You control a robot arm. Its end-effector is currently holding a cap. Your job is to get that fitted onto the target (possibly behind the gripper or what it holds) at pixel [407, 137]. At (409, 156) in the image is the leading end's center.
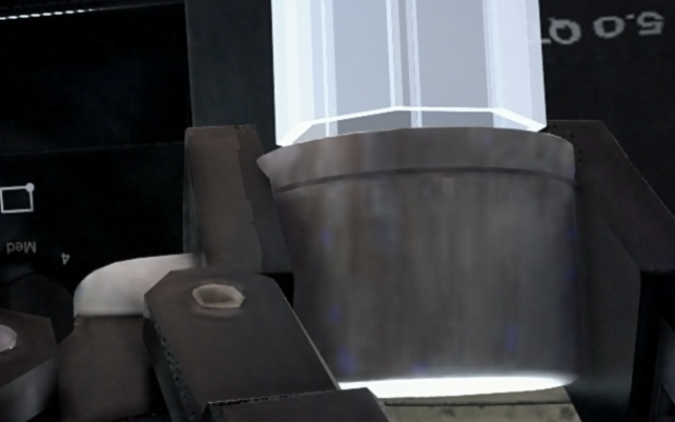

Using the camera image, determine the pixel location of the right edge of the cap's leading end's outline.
(572, 145)
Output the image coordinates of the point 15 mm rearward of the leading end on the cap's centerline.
(419, 304)
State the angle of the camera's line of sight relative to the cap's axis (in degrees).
78
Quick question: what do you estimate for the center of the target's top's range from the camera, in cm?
16.0 cm
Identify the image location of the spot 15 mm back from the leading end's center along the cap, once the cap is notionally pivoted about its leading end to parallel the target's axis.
(417, 304)
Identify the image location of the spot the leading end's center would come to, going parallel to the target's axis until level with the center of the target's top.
(408, 140)
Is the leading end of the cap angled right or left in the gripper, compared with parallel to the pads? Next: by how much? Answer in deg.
0°
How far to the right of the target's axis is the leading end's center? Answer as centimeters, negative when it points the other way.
0.0
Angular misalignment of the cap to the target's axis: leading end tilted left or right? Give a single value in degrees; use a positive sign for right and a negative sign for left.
-1
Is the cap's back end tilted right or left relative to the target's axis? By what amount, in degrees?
1° right
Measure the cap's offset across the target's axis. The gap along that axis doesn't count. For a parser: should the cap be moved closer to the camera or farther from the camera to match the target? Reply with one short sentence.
It should be moved closer to the camera.
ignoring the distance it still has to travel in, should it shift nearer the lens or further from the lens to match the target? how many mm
nearer the lens, 2 mm
